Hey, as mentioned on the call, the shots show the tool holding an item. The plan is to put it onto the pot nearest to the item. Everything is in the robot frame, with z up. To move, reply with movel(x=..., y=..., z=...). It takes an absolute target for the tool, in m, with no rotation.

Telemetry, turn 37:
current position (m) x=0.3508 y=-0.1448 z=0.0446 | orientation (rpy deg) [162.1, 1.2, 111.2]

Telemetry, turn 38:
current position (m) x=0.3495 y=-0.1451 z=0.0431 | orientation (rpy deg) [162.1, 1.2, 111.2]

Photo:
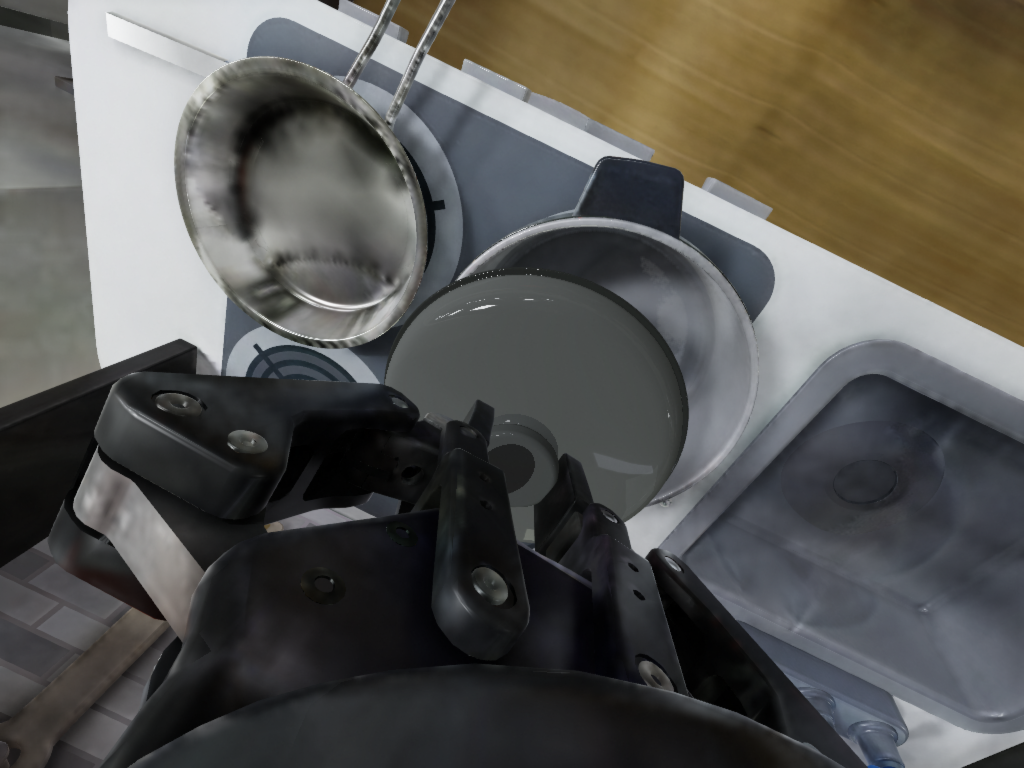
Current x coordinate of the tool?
0.3495 m
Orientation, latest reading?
[162.1, 1.2, 111.2]
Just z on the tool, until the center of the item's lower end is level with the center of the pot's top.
movel(x=0.3495, y=-0.1451, z=0.0412)
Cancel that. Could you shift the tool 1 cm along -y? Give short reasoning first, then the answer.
Now at x=0.3495 y=-0.1451 z=0.0431
Move by x=0.0000 y=-0.0100 z=0.0000
x: 0.3495 + 0.0000 = 0.3495
y: -0.1451 - 0.0100 = -0.1551
z: 0.0431 + 0.0000 = 0.0431
Answer: movel(x=0.3495, y=-0.1551, z=0.0431)
